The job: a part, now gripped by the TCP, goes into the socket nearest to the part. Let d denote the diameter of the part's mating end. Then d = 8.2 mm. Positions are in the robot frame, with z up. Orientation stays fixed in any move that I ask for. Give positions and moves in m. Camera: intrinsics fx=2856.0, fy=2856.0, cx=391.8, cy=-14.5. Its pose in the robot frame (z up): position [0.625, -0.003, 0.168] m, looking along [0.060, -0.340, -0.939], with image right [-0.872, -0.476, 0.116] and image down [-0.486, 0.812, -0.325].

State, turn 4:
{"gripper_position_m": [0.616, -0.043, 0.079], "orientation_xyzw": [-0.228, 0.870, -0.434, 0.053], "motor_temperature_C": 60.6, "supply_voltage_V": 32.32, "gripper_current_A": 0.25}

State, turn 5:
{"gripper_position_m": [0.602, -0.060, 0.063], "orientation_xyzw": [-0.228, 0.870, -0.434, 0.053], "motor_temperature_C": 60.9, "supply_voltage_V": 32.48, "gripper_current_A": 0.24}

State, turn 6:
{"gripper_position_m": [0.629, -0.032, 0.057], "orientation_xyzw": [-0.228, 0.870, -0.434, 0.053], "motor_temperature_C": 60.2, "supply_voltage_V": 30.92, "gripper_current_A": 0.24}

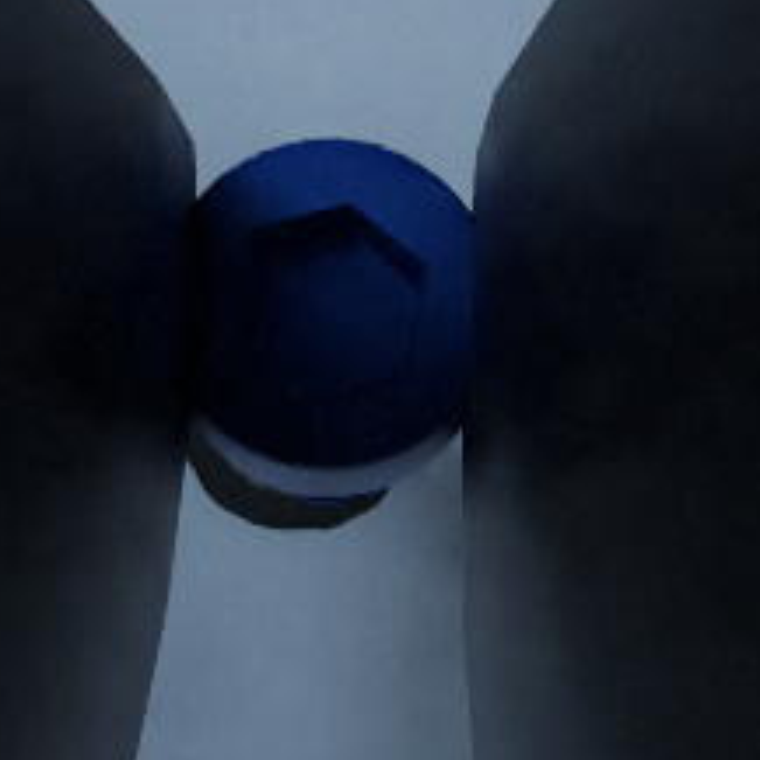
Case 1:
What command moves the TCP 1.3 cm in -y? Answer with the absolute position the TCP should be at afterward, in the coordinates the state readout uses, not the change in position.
[0.629, -0.045, 0.057]
